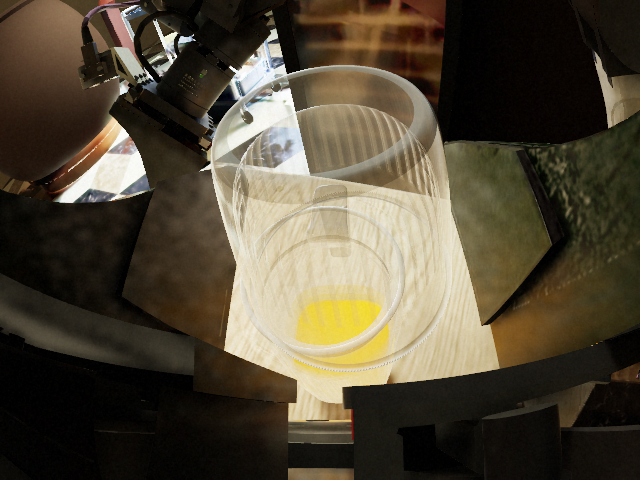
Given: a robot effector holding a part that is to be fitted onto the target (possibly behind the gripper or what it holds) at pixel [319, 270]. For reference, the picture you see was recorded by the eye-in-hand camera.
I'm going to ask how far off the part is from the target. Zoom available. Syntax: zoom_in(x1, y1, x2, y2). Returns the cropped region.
zoom_in(150, 40, 540, 430)
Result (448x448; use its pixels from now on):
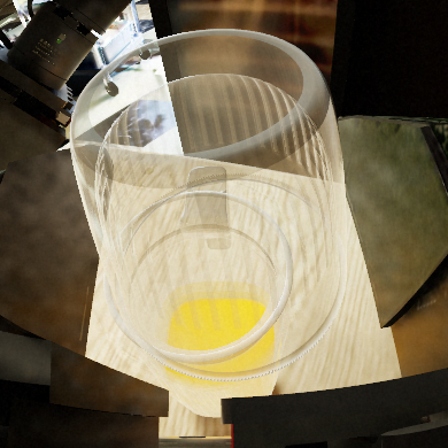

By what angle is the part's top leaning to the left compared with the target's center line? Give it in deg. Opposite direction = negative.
+1.5

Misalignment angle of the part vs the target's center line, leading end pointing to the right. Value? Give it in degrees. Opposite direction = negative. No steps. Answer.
+1.5

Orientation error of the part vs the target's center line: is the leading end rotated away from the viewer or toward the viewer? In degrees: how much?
toward, 1.4 degrees

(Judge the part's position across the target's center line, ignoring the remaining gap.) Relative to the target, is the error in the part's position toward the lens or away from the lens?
Toward the lens
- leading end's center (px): (228, 264)
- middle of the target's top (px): (195, 265)
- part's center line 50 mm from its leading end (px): (210, 171)
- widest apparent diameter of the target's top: 192 px
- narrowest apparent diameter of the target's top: 169 px
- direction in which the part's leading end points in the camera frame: [0.17, 0.57, 0.81]
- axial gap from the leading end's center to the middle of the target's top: 2.5 mm
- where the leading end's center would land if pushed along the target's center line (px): (228, 267)
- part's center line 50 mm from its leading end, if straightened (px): (216, 173)
